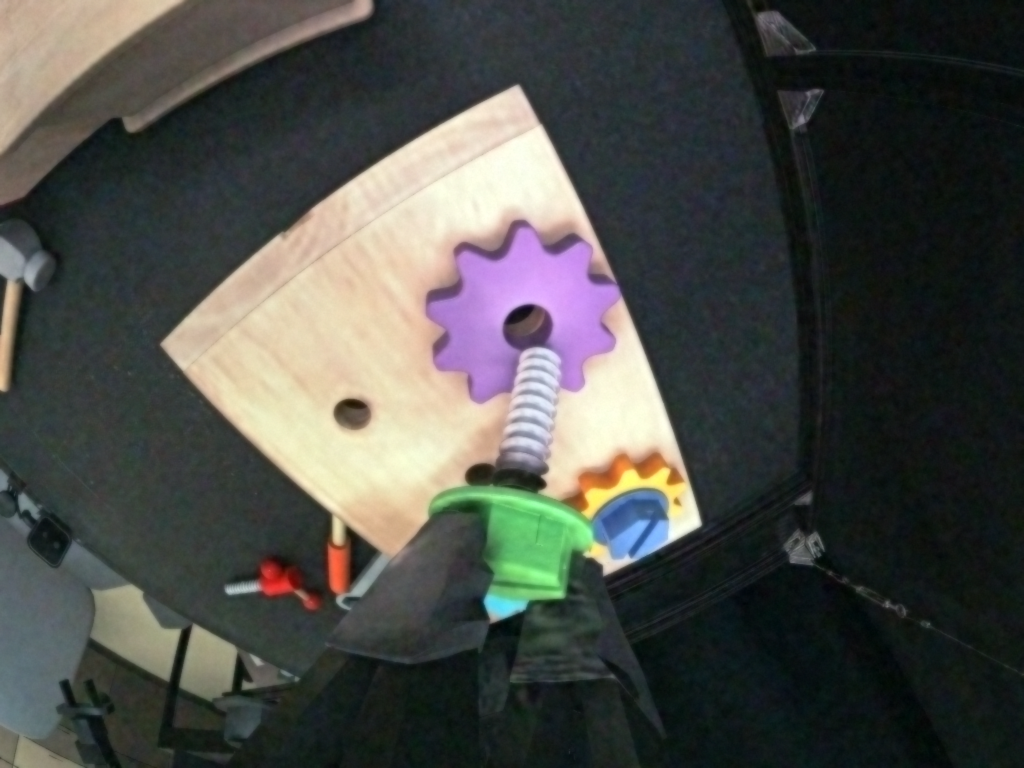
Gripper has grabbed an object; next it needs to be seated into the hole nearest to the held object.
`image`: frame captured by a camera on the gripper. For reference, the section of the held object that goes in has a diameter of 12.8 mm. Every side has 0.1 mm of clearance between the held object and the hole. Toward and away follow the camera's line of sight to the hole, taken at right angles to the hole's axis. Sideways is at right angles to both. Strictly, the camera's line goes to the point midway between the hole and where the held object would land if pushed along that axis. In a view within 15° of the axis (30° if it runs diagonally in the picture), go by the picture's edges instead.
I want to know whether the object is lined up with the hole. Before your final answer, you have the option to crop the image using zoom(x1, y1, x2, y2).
zoom(410, 230, 700, 520)
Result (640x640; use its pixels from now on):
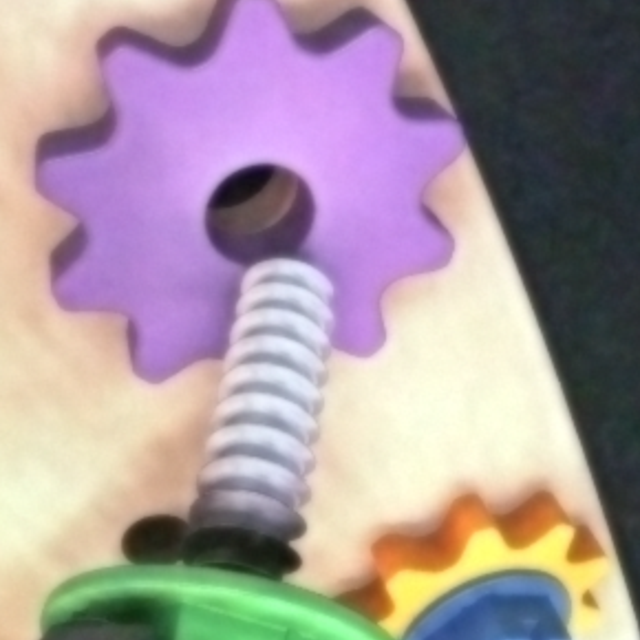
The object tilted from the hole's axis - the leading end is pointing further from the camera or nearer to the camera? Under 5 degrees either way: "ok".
Nearer
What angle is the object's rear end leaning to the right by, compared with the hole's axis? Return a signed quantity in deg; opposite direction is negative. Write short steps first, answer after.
Leading end at [287, 287]
30 mm back along its center line: [248, 498]
If it were straight, that would be at [359, 442]
The difference has a component of 127.9 px to the left
At about 10.19 px/mm, that's 127.9 / 10.19 = 12.6 mm
Its rear end leans asin(12.6 / 30) = 25° that way, so its leading end points to the right
Answer: -25
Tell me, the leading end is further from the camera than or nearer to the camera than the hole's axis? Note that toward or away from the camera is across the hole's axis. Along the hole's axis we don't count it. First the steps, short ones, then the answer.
Leading end at [287, 287], hole at [260, 216]
Gap along the axis ≈ 3.7 mm
Pushed straight in, it lands at [280, 273]
Its miss has a component of 59.9 px further from the camera
Scale that way ≈ 7.15 px/mm
Offset = 59.9 / 7.15 = 8.4 mm
Answer: Further
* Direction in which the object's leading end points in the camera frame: [0.17, -0.74, 0.65]
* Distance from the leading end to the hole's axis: 8.4 mm
